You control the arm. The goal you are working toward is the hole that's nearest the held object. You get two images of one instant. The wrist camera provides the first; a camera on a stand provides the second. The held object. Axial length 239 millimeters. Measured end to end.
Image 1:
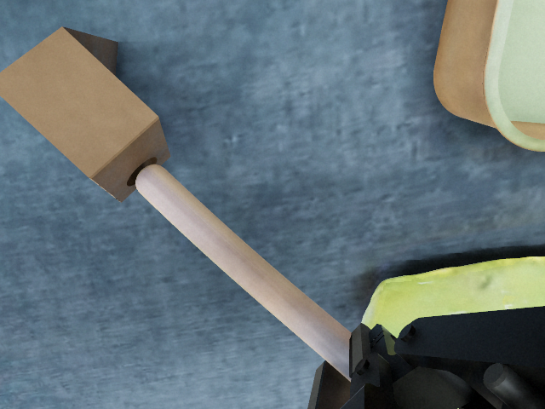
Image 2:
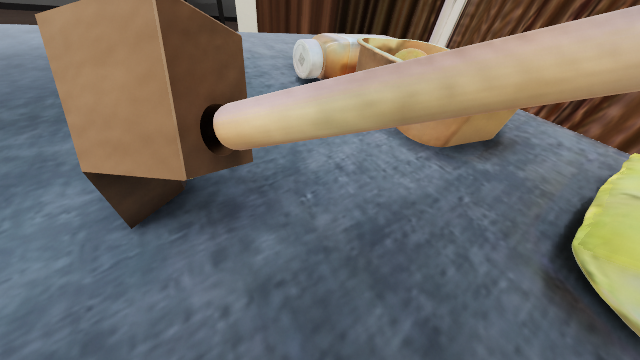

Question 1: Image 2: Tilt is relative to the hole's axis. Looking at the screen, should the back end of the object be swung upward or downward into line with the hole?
downward
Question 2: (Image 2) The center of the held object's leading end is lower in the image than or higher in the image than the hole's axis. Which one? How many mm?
0 mm
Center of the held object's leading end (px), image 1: (144, 173)
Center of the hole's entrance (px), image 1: (142, 171)
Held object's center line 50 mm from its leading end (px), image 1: (228, 248)
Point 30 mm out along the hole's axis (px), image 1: (192, 217)
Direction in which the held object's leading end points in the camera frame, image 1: [-0.75, -0.65, 0.12]
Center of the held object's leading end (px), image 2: (225, 129)
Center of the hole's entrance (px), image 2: (221, 130)
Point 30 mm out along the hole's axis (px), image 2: (304, 130)
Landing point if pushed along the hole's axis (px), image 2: (221, 129)
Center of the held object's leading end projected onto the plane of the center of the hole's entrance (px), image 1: (142, 171)
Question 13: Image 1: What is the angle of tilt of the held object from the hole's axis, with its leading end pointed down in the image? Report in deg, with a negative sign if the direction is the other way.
1
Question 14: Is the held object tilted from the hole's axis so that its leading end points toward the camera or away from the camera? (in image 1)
Away
